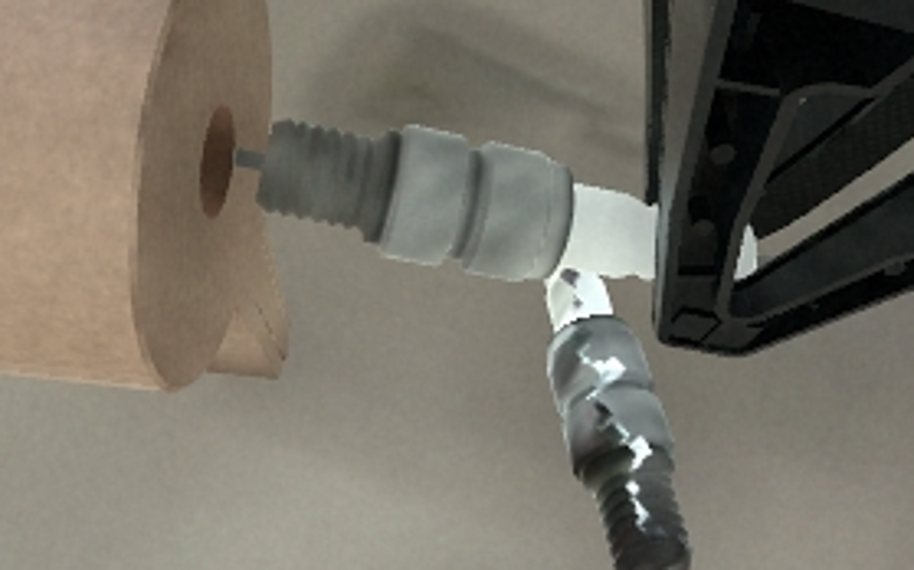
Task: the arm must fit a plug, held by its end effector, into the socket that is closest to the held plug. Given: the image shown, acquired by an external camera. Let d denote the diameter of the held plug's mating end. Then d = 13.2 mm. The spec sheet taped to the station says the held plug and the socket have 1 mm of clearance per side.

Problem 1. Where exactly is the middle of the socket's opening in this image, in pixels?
(218, 161)

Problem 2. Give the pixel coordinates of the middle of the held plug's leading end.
(232, 156)

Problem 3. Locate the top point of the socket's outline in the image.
(225, 102)

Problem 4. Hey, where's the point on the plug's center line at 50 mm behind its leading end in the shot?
(585, 228)

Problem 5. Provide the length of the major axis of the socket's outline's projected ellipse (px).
118 px

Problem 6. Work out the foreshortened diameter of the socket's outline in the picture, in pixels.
32 px

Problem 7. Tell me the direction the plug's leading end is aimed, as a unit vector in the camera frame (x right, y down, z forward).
[-0.96, -0.21, -0.18]

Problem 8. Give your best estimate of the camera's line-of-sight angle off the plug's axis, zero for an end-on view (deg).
88 degrees

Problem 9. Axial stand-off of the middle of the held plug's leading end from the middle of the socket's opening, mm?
1 mm

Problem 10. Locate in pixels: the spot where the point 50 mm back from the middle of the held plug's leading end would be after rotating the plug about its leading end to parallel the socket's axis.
(607, 194)

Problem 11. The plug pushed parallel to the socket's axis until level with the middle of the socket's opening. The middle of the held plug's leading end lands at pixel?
(223, 155)

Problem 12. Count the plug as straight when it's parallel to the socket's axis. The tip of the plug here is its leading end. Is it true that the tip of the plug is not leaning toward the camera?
No

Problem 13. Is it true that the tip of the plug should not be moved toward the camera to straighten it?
Yes

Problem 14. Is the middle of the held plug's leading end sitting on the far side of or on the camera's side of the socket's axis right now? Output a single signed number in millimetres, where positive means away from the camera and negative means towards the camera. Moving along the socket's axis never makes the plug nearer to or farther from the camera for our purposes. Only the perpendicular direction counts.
2

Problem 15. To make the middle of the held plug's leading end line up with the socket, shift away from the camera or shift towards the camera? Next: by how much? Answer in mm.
Towards, 2 mm
